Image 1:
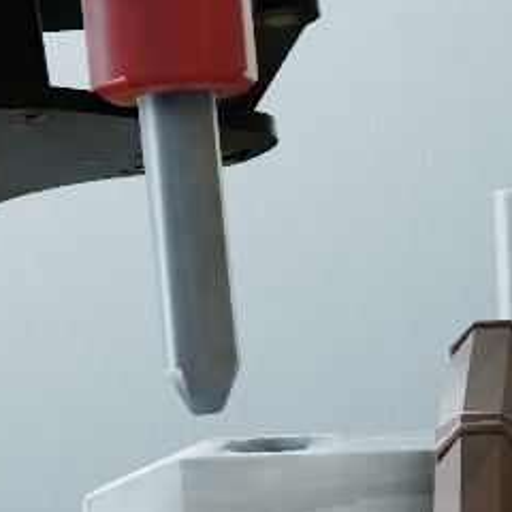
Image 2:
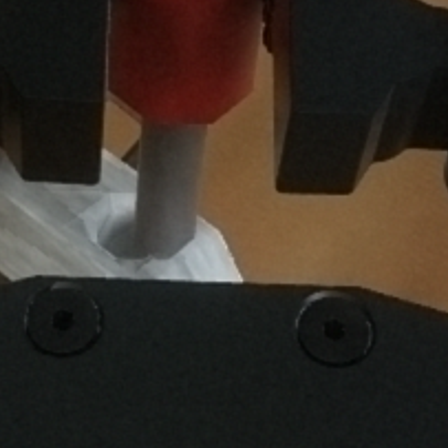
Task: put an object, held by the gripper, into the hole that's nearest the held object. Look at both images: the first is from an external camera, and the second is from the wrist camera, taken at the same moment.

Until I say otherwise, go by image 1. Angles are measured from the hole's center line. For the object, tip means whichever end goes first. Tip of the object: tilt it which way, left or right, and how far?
2° to the left
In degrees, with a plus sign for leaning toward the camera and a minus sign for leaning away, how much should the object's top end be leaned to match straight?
+6°
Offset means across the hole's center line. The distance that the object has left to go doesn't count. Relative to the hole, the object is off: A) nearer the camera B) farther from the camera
B
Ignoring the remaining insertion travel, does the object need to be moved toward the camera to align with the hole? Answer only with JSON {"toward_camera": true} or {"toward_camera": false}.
{"toward_camera": true}
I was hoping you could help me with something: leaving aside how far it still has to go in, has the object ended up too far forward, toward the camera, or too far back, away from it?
back
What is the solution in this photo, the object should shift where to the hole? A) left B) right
B
